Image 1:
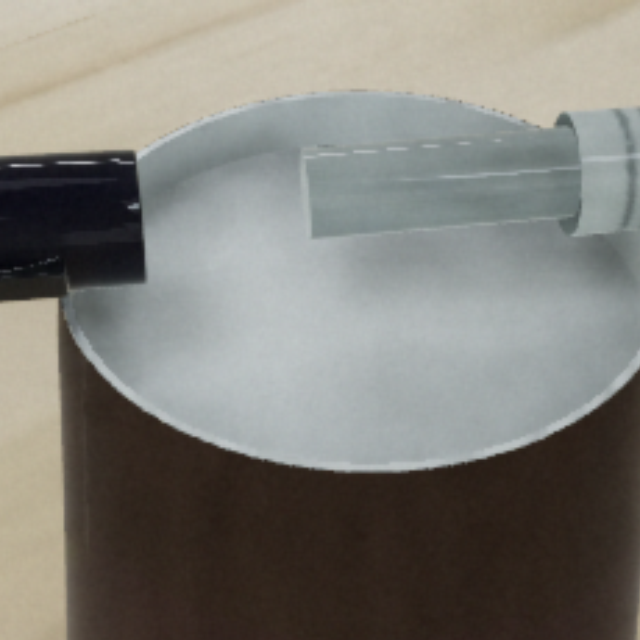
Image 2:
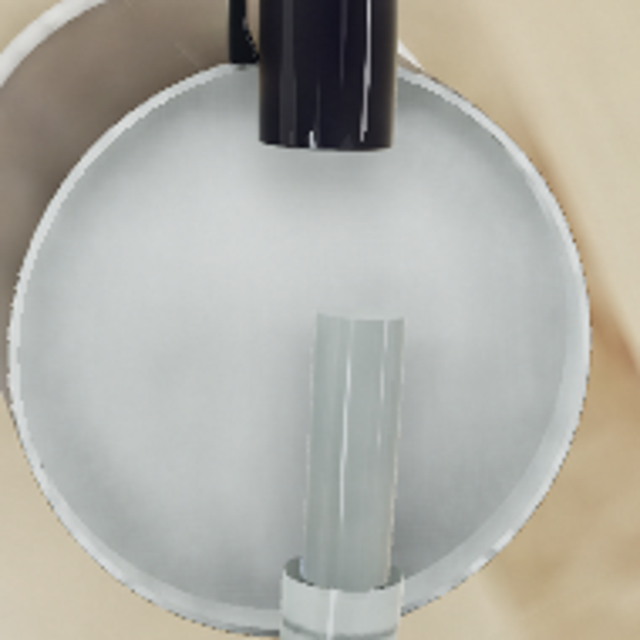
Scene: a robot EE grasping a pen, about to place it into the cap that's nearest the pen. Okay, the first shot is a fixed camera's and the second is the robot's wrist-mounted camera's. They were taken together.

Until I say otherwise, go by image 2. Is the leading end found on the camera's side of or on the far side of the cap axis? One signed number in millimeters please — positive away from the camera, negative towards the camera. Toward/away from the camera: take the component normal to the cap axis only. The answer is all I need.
2.6

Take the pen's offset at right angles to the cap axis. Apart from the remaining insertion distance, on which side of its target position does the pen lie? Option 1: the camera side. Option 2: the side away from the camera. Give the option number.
2

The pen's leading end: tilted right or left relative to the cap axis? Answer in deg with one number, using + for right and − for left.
0.2

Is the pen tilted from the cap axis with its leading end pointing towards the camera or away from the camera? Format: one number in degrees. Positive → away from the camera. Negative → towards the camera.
2.0

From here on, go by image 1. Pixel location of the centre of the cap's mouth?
[142, 217]

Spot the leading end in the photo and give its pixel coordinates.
[305, 194]

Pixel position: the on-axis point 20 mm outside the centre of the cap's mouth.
[349, 204]

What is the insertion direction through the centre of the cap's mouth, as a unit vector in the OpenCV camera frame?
[-0.99, 0.09, -0.11]

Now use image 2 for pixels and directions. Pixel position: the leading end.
[360, 312]

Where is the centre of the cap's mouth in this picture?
[325, 145]

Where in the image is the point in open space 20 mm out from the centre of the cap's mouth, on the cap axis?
[318, 352]

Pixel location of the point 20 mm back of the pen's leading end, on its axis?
[348, 510]

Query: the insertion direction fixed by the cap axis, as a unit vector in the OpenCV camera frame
[0.00, -0.93, -0.36]

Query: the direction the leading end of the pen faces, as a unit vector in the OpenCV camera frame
[0.01, -0.94, -0.33]

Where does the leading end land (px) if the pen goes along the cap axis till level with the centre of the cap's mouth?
[366, 145]

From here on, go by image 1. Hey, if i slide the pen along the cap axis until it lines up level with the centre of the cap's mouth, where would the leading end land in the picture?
[141, 205]
